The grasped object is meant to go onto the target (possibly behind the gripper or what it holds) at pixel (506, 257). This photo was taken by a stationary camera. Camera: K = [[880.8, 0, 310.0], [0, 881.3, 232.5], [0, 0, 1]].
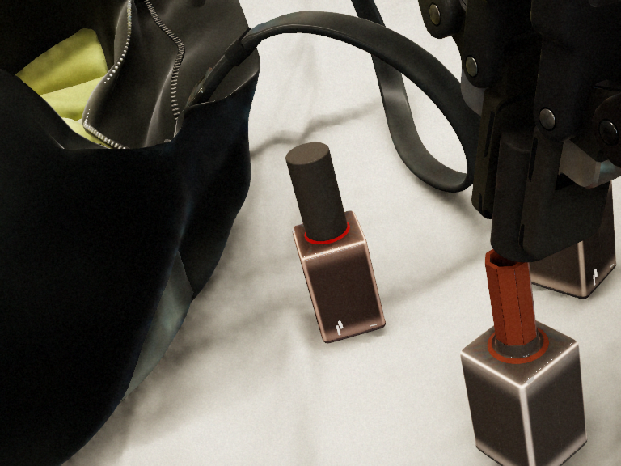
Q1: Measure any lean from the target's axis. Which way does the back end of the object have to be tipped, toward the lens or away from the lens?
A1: Away from the lens

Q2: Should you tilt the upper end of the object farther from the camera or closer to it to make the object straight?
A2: farther

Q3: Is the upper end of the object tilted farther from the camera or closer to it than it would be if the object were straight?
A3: closer

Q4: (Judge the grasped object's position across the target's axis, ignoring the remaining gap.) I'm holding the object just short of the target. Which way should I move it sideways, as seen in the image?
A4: Left.

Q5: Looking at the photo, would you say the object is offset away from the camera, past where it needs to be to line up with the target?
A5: No

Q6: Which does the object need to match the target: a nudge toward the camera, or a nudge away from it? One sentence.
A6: It needs a nudge away from the camera.

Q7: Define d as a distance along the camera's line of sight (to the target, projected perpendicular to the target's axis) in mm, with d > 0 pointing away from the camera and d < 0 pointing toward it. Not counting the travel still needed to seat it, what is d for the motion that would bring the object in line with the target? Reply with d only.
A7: 6

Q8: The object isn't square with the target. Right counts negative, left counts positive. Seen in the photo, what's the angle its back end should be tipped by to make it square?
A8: 11°

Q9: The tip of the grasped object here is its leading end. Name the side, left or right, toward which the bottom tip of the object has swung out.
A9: left
